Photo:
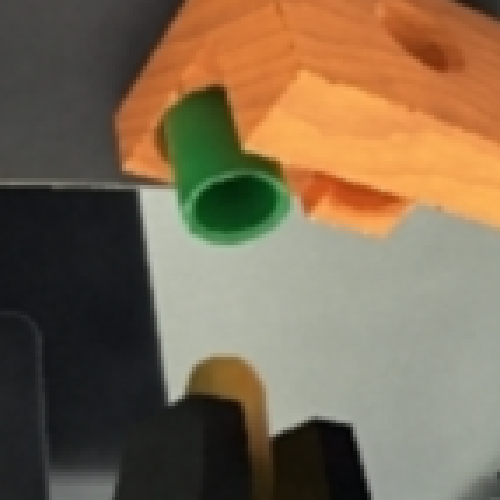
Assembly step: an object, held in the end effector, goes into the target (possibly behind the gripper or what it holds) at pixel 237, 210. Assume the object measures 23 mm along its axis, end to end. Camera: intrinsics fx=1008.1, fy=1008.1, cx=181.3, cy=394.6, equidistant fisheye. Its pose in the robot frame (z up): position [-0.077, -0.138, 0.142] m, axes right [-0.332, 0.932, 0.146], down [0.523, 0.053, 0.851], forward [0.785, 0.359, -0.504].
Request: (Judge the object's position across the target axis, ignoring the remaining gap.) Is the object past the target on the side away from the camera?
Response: No

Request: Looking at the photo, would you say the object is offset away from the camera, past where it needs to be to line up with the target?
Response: No

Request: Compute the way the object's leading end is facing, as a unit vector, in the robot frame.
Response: [-0.07, 0.08, -0.99]

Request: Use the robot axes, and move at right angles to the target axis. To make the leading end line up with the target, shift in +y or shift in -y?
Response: +y

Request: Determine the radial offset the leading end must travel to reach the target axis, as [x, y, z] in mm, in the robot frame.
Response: [-1.6, 7.7, 0.0]

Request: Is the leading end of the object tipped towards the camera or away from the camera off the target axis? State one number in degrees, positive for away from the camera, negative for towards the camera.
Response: -1

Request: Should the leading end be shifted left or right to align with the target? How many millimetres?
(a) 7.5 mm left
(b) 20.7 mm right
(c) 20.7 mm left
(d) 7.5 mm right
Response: d

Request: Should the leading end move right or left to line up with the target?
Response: right

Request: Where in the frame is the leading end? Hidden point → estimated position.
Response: (221, 369)

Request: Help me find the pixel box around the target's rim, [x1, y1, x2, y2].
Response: [190, 177, 283, 240]

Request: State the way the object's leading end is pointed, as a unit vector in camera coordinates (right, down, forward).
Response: [-0.05, -0.88, 0.48]

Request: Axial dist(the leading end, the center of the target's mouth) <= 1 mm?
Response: no

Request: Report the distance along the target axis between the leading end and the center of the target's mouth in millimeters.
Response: 30.2 mm

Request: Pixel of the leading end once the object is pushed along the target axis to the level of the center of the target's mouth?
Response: (189, 210)

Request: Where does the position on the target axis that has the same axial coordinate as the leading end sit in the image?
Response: (274, 366)

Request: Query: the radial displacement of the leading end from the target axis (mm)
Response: 7.9 mm
